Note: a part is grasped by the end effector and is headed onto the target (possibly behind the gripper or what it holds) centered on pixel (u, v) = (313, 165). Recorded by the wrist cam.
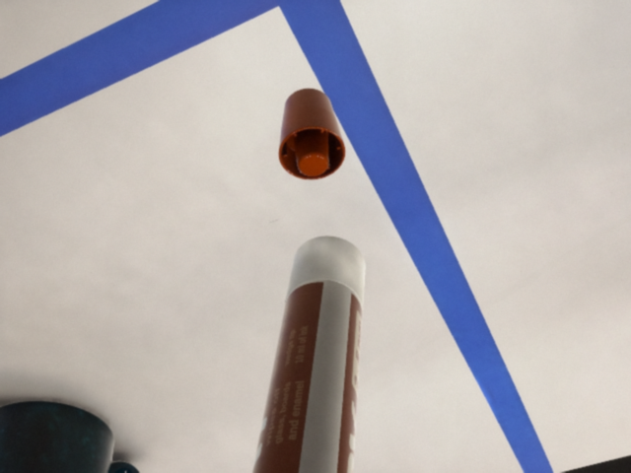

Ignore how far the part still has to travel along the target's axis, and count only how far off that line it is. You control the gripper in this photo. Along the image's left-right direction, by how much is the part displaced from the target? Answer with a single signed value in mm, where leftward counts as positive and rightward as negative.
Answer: -1.8 mm
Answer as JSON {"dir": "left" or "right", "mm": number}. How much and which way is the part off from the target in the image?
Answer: {"dir": "right", "mm": 1.8}
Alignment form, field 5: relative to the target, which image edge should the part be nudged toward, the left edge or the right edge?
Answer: Left edge
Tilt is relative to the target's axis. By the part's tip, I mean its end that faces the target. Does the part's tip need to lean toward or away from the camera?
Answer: It needs to lean toward the camera.
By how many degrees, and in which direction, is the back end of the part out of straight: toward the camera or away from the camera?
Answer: 9°, toward the camera
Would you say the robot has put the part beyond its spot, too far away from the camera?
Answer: Yes
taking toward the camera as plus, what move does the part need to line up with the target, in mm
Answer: +2.4 mm
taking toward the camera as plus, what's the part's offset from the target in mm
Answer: -2.4 mm
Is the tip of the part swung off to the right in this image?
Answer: Yes.
